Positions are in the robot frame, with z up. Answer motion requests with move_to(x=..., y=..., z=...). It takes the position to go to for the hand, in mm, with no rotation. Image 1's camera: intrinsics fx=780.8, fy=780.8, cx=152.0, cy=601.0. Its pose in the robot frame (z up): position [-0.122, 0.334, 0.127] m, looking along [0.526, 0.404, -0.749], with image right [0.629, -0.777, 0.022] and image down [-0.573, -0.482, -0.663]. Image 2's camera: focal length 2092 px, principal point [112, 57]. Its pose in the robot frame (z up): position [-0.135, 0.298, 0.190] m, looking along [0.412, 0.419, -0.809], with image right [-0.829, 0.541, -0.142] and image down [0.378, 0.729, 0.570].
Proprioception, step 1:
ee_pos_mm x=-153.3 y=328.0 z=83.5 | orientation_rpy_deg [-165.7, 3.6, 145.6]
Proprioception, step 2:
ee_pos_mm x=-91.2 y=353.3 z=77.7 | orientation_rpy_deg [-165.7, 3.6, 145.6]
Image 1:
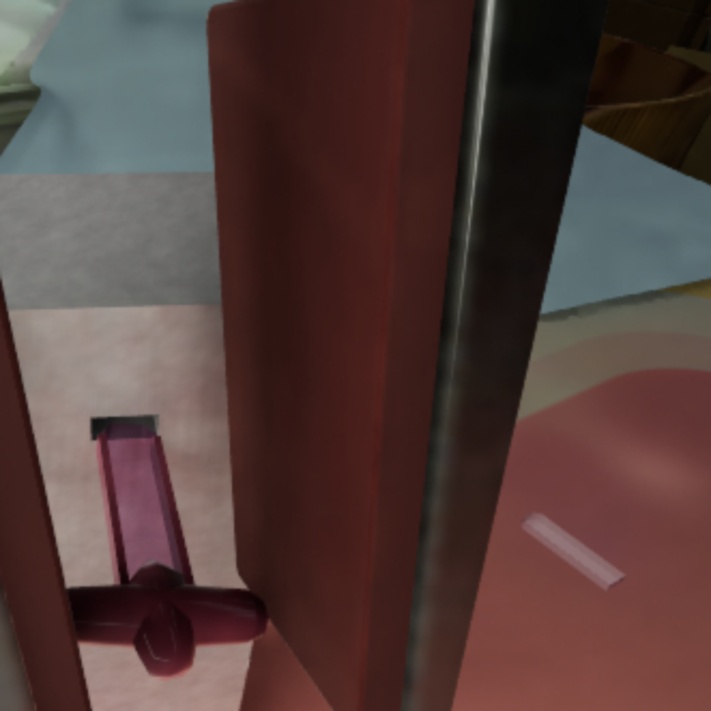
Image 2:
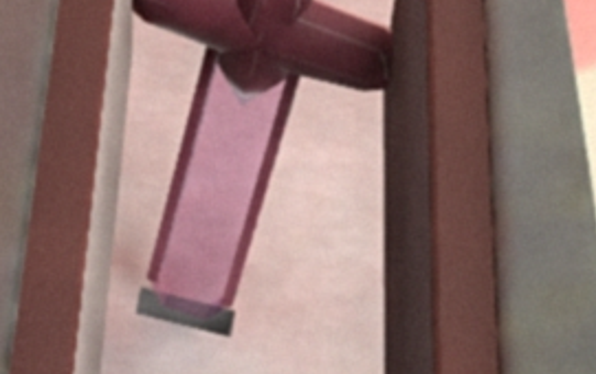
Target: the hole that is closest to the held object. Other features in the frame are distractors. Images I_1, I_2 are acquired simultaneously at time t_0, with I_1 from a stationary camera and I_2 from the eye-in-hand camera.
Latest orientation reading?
[-165.7, 3.6, 145.6]

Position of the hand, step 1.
x=-153.3 y=328.0 z=83.5

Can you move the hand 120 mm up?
move_to(x=-91.2, y=353.3, z=197.7)
